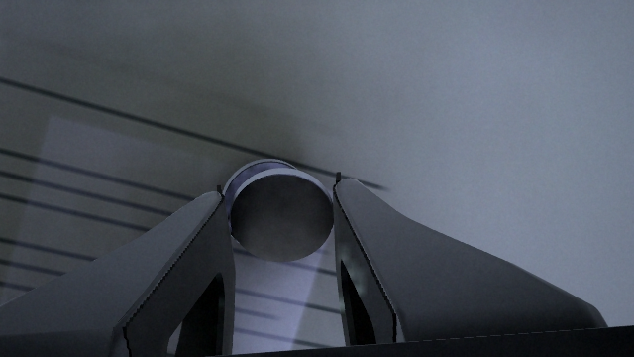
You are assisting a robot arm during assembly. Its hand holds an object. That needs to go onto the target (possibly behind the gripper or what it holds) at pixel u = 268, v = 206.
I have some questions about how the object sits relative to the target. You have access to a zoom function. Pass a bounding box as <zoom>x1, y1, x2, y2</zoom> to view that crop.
<zoom>200, 110, 380, 290</zoom>
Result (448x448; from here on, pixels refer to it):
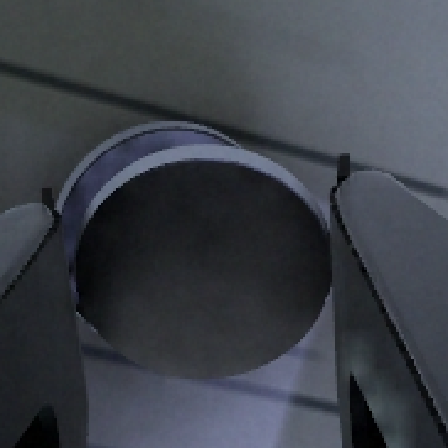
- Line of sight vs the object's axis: 31°
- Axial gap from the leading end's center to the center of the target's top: 1.23 cm
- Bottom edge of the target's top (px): [172, 355]
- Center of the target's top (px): [170, 241]
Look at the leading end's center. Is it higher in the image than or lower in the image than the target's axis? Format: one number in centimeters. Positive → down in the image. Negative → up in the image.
-0.24
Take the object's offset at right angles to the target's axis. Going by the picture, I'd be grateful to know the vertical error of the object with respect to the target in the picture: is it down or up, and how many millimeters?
Up, 2.4 mm
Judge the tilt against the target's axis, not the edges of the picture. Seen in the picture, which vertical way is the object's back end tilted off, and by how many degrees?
Down, 15°
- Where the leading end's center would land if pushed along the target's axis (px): [170, 214]
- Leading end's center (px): [203, 251]
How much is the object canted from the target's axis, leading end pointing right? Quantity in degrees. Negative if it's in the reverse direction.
12
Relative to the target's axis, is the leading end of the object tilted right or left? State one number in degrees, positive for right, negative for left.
12
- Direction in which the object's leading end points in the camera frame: [-0.06, -0.47, 0.88]
